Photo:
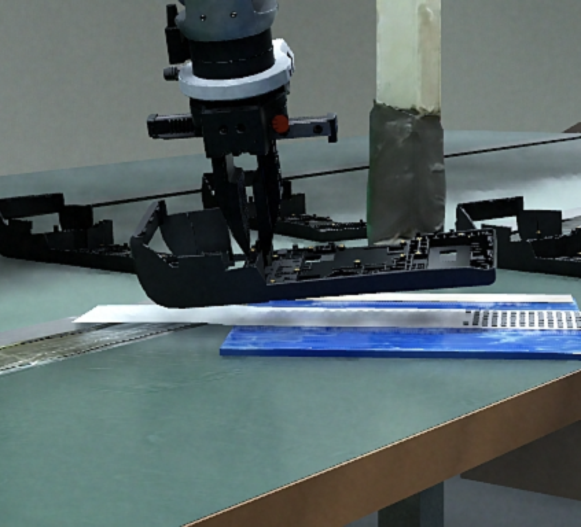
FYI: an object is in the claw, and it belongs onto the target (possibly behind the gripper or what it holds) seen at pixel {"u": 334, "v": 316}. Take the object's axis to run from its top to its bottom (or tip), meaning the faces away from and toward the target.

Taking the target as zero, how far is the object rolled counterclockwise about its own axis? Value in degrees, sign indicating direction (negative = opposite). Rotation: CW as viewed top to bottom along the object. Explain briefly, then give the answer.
Across its bottom, its midline runs from (177, 287) to (495, 264)
Matched to the target, that would run from (177, 287) to (495, 264)
So it's rolled about 0°
Answer: 0
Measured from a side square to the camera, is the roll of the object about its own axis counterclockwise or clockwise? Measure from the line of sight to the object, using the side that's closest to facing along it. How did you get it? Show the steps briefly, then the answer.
Across its bottom, its midline runs from (177, 287) to (495, 264)
Square to the camera, that would run from (175, 295) to (494, 257)
So it's rolled about 8° clockwise
Answer: clockwise
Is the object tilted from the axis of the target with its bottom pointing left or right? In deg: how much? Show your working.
Bottom at (334, 276)
30 mm back along its center line: (328, 229)
If it were straight, that would be at (333, 227)
The difference has a component of 5.3 px left
At about 1.66 px/mm, that's 5.3 / 1.66 = 3.2 mm
Its top leans asin(3.2 / 30) = 6° that way, so its bottom points right
Answer: 6° right
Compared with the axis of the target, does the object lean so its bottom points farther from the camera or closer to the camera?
farther
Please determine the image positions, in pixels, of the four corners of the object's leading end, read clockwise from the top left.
(188, 267), (496, 243), (495, 286), (166, 309)
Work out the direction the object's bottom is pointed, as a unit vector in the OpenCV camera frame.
[0.13, 0.94, 0.32]
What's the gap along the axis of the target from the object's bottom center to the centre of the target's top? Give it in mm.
25.0 mm
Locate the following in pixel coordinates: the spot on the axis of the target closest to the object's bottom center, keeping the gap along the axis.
(334, 275)
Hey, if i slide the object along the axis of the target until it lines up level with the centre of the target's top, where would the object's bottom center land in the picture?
(334, 316)
